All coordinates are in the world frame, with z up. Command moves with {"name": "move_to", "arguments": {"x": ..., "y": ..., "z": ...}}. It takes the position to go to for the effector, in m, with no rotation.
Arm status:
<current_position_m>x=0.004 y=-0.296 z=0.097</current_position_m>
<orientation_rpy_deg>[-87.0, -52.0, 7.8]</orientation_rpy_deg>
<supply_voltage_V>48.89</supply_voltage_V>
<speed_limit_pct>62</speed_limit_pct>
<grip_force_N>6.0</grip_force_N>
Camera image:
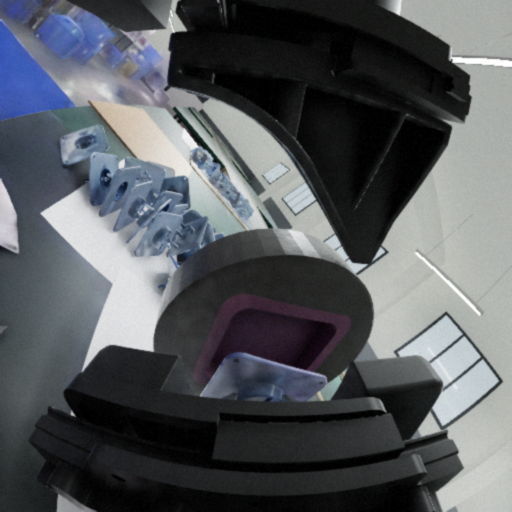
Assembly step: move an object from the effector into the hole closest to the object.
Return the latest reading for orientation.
[-87.0, -52.0, 7.8]
